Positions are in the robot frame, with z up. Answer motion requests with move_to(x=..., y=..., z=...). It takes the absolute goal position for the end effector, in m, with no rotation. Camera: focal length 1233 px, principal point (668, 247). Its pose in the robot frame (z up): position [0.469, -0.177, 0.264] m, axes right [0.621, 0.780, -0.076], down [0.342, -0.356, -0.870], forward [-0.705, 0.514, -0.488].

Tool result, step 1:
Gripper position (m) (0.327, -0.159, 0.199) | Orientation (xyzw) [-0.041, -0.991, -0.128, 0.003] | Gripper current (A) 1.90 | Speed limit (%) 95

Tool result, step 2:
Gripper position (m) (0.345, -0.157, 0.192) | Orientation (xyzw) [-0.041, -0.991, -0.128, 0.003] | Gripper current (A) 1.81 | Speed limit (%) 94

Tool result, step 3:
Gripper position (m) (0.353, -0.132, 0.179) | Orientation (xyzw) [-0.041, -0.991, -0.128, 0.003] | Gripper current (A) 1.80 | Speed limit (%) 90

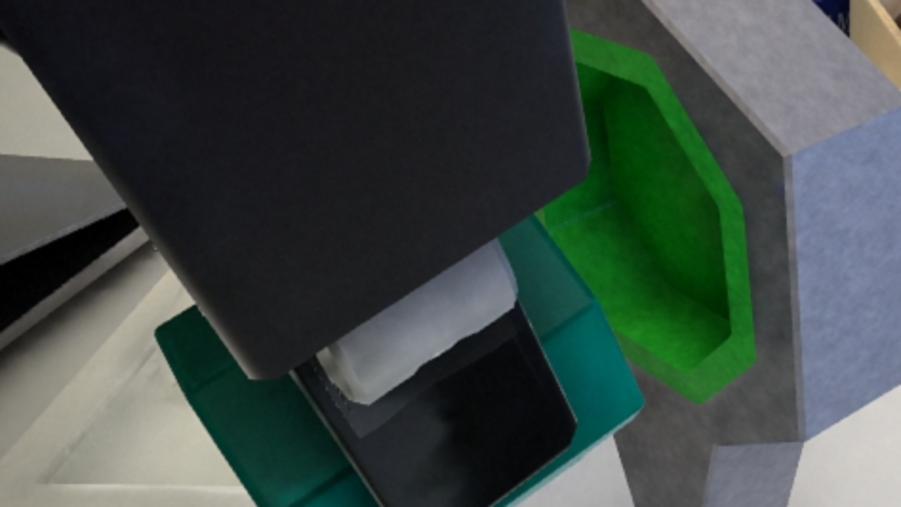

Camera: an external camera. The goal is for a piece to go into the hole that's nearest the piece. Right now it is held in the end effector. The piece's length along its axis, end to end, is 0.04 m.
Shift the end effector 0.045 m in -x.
move_to(x=0.308, y=-0.132, z=0.179)
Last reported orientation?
[-0.041, -0.991, -0.128, 0.003]
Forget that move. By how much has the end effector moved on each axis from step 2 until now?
(0.008, 0.025, -0.013)
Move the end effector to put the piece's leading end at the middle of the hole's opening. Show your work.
Now at (0.353, -0.132, 0.179)
Move by (0.001, 0.012, 0.005)
x: 0.353 + 0.001 = 0.354
y: -0.132 + 0.012 = -0.120
z: 0.179 + 0.005 = 0.184
=> move_to(x=0.354, y=-0.120, z=0.184)
